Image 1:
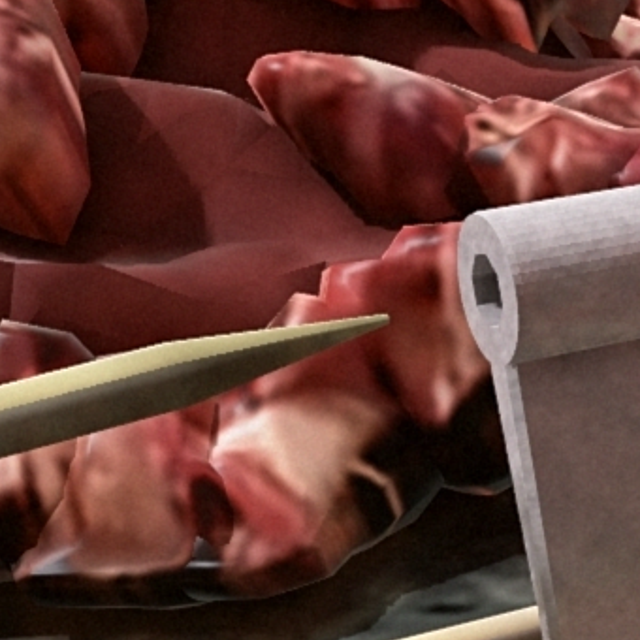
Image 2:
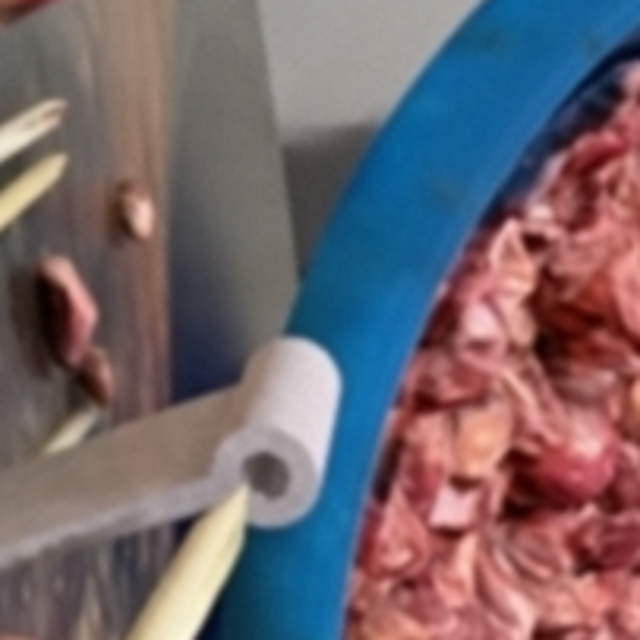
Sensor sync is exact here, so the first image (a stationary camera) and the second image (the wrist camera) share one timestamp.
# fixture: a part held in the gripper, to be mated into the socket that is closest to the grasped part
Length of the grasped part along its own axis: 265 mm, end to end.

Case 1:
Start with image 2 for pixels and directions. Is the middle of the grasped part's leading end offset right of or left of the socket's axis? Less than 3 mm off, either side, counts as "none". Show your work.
Leading end at (245, 487), socket at (265, 476)
Gap along the axis ≈ 7.5 mm
Pushed straight in, it lands at (252, 465)
Its miss has a component of 15.1 px left
Scale that way ≈ 9.48 px/mm
Offset = 15.1 / 9.48 = 1.6 mm
Final answer: none
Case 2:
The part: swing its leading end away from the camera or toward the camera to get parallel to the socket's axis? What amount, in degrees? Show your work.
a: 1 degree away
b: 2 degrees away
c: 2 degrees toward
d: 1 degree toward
Leading end at (245, 487)
30 mm back along its center line: (184, 595)
If it were straight, that would be at (210, 594)
The difference has a component of 9.4 px away from the camera
At about 10.03 px/mm, that's 9.4 / 10.03 = 0.9 mm
Its tail end leans asin(0.9 / 30) = 2° that way, so its leading end points toward the camera
Final answer: b
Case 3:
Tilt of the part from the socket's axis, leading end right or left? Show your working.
Leading end at (245, 487)
30 mm back along its center line: (184, 595)
If it were straight, that would be at (210, 594)
The difference has a component of 24.8 px left
At about 11.25 px/mm, that's 24.8 / 11.25 = 2.2 mm
Its tail end leans asin(2.2 / 30) = 4° that way, so its leading end points right
Final answer: Right
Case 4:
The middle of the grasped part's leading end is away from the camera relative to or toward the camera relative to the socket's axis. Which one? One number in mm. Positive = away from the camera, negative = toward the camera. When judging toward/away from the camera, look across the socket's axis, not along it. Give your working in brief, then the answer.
Image 2: leading end at (245, 487), socket at (265, 476)
Image 1: leading end at (387, 318), socket at (486, 290)
Let g be the gap along the axis, d the offset away from image 2's camera, and s the offset to the right in image 2
s ≈ -1.6 mm
In image 2 it looks 1.8 mm out along the axis: 0.33 g + 0.94 d + 0.01 s = 1.8
In image 1 it looks 7.5 mm out along the axis: 0.94 g - 0.26 d - 0.23 s = 7.5
Solving: g = 7.4 mm, d = -0.7 mm
Final answer: -0.7
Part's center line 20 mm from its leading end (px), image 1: (120, 390)
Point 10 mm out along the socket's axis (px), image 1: (359, 314)
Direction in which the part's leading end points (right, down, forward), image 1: [0.88, -0.29, 0.38]
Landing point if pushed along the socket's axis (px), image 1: (481, 301)
